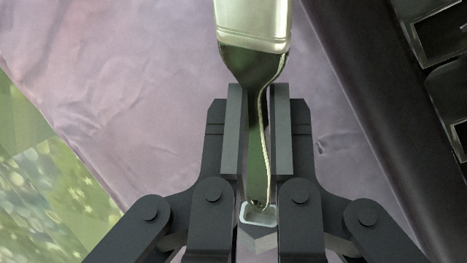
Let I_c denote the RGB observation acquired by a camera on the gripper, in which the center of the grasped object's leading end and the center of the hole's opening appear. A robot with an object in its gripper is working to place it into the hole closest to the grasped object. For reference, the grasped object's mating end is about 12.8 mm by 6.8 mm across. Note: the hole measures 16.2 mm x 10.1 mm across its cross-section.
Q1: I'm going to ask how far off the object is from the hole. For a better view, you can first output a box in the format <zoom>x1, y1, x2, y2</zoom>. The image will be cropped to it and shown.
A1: <zoom>200, 150, 310, 260</zoom>
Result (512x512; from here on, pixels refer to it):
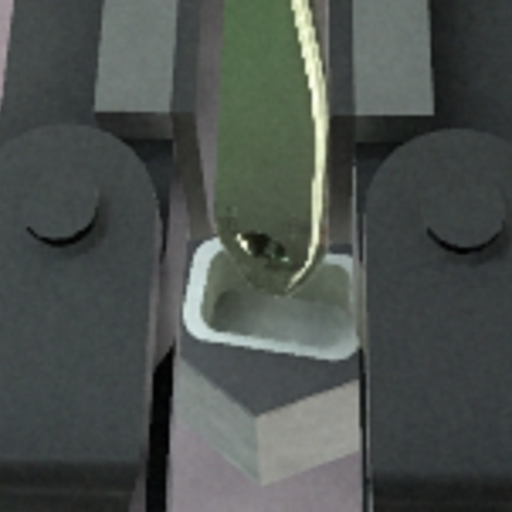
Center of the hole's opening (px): (276, 297)
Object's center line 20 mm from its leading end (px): (273, 176)
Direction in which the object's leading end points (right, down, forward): [0.07, 0.64, 0.77]
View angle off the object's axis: 29 deg
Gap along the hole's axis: 2.5 mm
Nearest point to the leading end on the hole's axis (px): (275, 288)
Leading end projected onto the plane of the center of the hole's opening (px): (277, 280)
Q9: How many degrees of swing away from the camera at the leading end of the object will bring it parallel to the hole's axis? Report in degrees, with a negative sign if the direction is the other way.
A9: 5
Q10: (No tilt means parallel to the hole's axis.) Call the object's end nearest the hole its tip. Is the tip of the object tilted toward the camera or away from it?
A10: toward
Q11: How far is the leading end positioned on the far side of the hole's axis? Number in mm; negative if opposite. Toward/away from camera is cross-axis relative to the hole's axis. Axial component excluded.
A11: 2.0
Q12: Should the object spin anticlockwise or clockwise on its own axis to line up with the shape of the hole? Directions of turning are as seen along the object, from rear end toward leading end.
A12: Anticlockwise
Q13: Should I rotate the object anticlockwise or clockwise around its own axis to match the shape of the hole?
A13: Anticlockwise
